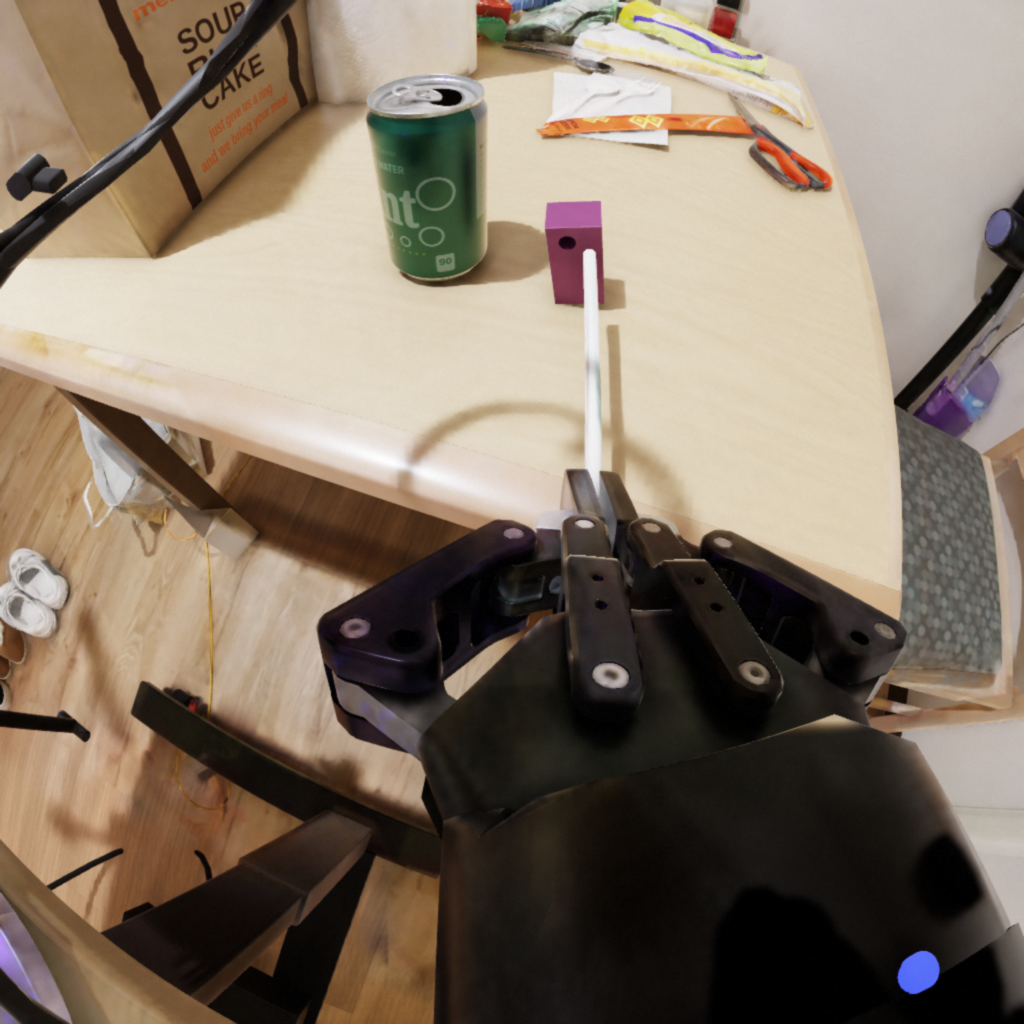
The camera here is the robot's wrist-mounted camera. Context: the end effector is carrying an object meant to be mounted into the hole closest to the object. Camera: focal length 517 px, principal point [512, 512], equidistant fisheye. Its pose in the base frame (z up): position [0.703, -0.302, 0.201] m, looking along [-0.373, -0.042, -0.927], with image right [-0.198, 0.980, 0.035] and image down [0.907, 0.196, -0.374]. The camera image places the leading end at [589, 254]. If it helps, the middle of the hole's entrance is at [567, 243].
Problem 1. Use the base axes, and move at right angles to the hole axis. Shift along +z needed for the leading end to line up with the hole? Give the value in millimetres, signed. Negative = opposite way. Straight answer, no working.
-5
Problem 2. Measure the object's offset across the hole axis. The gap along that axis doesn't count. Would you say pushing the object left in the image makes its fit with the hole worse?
No
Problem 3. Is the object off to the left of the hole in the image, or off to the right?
It's off to the right.
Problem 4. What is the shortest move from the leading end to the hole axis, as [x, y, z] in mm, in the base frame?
[1.0, -9.8, -5.2]
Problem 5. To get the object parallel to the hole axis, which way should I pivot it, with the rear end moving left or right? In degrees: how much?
1° left
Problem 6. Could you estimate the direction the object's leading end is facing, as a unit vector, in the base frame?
[-0.99, -0.13, -0.01]
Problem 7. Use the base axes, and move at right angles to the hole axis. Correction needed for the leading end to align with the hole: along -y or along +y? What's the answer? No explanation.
-y
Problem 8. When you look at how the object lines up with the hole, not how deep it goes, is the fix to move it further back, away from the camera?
Yes
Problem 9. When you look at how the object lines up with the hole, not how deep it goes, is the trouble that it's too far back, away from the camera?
No
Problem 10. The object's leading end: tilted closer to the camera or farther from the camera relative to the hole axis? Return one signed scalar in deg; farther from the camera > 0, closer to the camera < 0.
0
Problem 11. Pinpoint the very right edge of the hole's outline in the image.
[576, 243]
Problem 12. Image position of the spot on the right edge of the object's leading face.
[595, 254]
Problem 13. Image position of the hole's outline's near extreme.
[567, 236]
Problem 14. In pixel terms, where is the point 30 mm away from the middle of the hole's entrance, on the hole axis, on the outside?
[565, 283]
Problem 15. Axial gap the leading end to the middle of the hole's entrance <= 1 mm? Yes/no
no
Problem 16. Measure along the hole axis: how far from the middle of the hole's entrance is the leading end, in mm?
13 mm
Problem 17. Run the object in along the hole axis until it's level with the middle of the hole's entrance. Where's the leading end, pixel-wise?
[589, 237]
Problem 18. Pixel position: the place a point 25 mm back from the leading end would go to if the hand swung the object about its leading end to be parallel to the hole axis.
[589, 290]
